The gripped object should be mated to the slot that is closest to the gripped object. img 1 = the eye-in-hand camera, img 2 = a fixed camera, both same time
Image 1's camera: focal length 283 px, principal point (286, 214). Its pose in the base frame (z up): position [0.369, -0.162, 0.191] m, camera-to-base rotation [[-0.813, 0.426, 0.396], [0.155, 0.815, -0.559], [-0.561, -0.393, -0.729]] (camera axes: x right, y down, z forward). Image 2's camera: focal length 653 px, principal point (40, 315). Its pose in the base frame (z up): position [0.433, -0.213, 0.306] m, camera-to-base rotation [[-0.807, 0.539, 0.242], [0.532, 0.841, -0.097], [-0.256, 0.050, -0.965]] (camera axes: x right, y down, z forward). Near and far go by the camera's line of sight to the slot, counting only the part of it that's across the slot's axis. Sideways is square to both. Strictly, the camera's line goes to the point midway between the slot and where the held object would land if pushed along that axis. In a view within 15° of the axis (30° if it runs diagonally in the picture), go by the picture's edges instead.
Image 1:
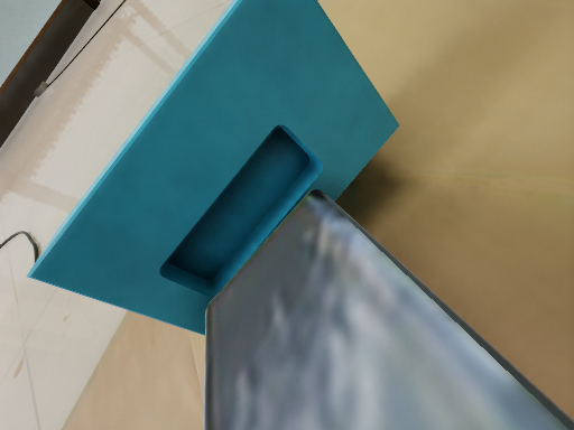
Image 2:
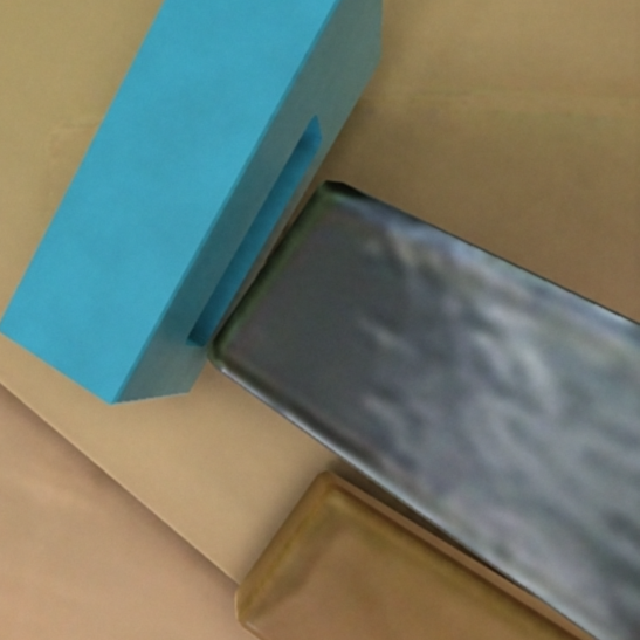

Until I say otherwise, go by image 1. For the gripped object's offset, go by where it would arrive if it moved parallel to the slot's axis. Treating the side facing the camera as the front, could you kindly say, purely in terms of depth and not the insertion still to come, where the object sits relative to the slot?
Behind it
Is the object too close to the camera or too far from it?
Too far
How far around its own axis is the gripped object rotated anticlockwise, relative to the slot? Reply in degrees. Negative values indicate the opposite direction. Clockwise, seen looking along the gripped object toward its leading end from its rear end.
1
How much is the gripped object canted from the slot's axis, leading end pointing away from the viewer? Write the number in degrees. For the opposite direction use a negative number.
5
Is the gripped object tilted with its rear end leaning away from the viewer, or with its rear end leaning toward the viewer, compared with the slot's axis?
Toward
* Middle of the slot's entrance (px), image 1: (244, 218)
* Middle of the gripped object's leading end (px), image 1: (275, 258)
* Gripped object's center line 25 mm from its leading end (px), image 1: (293, 305)
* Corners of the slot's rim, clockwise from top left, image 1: (280, 120), (326, 166), (214, 299), (155, 273)
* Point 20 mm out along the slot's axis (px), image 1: (262, 247)
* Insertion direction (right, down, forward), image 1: [-0.38, -0.40, 0.83]
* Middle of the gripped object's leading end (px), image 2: (267, 274)
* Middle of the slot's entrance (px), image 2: (255, 240)
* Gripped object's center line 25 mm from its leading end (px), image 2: (349, 322)
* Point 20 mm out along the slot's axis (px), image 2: (329, 275)
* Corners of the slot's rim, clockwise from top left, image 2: (316, 110), (322, 141), (204, 347), (182, 345)
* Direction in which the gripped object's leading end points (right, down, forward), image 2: [-0.67, -0.54, 0.51]
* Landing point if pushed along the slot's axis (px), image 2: (255, 267)
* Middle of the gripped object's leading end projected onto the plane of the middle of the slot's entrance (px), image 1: (271, 253)
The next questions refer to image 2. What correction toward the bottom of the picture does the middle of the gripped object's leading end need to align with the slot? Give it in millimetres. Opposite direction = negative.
-7
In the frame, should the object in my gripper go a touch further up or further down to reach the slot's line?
up
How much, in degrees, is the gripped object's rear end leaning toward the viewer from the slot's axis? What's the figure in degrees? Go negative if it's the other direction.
7
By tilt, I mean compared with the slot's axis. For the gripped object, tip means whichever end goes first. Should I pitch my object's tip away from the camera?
No.
